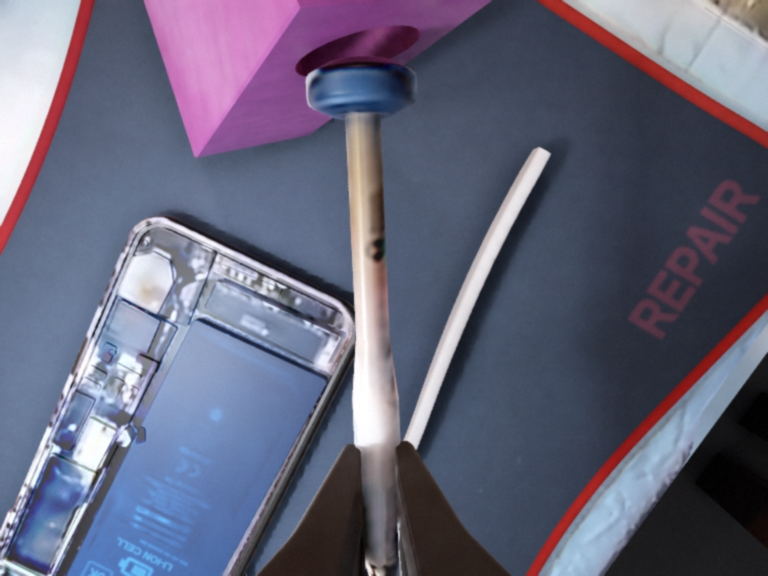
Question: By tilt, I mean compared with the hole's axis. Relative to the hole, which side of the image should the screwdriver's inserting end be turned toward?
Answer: Left
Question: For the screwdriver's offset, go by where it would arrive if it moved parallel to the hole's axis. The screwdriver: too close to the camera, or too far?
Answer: Too close
